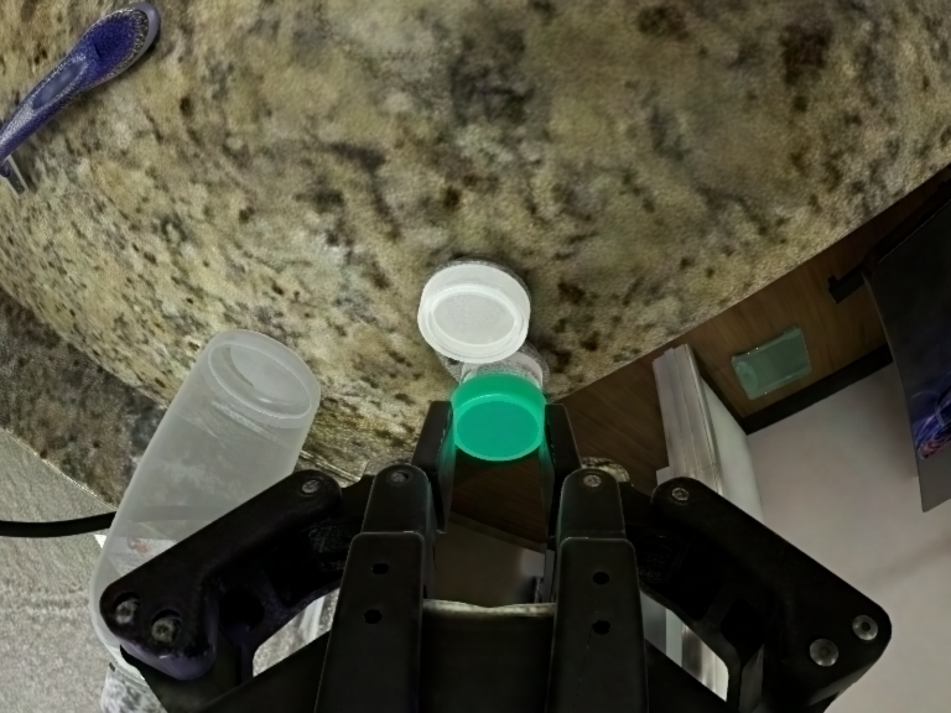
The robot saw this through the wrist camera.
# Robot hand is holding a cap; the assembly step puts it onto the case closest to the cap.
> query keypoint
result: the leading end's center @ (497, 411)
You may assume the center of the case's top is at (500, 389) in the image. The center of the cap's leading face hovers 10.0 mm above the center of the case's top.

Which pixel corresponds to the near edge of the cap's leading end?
(501, 372)
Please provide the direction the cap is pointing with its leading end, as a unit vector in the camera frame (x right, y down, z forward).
[0.06, -0.59, 0.80]
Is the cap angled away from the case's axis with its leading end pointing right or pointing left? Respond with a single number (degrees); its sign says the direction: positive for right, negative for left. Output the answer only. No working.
-3
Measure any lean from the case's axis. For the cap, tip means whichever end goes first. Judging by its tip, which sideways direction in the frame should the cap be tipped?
Right
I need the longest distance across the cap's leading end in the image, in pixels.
99 px
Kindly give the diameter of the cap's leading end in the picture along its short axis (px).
71 px
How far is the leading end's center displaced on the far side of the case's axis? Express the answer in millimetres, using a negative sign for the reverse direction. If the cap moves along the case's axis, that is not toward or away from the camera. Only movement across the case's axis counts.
-1.7
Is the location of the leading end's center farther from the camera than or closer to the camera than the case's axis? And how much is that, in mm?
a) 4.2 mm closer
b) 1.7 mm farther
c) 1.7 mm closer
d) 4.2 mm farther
c
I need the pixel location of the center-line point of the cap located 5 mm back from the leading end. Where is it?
(497, 422)
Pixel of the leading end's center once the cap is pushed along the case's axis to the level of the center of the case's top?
(500, 386)
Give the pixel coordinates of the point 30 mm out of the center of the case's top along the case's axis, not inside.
(492, 470)
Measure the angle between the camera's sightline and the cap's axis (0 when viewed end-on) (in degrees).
44 deg
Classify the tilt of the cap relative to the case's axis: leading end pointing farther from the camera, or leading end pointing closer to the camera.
farther
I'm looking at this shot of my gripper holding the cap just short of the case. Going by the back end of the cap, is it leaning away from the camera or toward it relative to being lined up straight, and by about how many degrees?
Toward the camera, 12°
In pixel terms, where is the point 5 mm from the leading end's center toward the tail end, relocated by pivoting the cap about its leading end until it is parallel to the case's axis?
(496, 424)
